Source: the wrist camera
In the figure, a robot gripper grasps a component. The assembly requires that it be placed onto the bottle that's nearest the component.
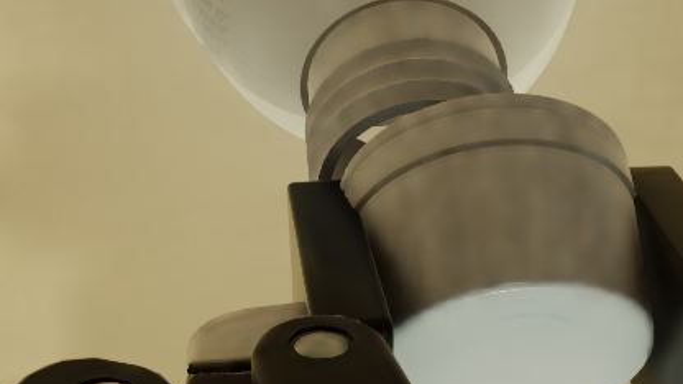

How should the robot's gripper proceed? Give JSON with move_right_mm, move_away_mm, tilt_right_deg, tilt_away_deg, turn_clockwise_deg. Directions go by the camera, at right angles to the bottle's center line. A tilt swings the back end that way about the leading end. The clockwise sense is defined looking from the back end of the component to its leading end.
{"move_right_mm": -6.6, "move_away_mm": 2.6, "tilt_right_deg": 2, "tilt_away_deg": -13, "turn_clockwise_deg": 0}

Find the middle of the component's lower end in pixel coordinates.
(481, 185)

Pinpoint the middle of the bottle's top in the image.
(422, 185)

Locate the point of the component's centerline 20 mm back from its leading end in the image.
(509, 336)

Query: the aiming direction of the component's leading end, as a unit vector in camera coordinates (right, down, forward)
[-0.05, -0.77, 0.63]

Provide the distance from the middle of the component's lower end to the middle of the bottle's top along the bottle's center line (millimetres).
5.1 mm

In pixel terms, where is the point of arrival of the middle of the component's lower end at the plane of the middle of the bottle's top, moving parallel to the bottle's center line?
(474, 157)
